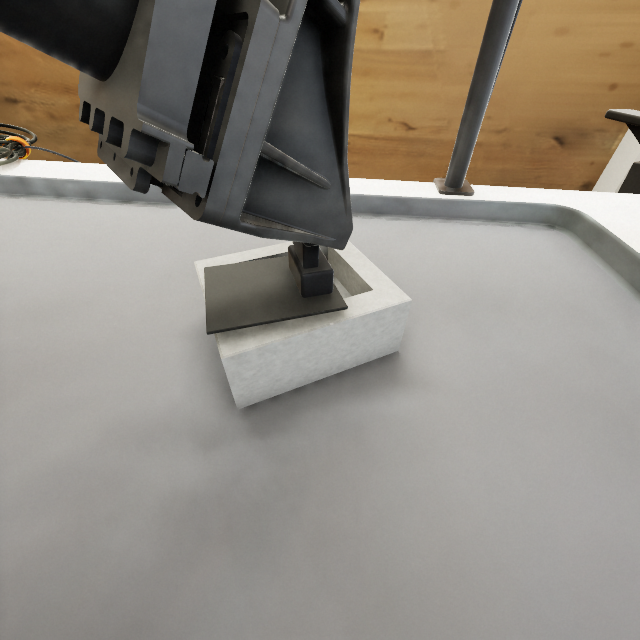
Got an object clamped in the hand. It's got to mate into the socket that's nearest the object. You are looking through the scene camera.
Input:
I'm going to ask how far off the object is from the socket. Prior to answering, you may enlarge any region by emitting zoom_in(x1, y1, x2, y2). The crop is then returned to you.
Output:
zoom_in(90, 130, 410, 450)
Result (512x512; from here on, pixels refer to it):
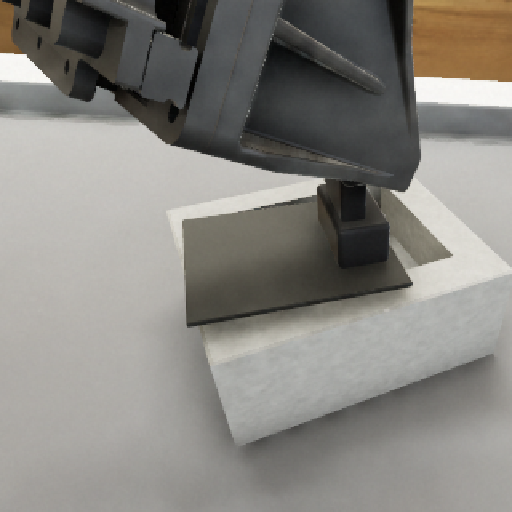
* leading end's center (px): (289, 253)
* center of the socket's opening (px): (330, 234)
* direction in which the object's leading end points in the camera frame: [-0.02, 0.75, 0.66]
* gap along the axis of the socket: 3.2 mm
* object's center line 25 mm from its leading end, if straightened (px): (281, 190)
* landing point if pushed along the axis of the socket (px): (290, 260)

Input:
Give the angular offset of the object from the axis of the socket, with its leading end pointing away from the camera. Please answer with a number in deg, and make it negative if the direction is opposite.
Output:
-1

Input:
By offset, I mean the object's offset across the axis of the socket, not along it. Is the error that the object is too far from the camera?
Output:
No

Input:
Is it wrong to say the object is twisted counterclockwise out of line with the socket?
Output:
Yes

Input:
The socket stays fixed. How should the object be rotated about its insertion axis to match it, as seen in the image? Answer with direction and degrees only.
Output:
counterclockwise 8 degrees

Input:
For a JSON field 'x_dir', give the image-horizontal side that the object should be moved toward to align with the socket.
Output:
right

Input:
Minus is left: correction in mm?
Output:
15.7 mm
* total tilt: 1 degree
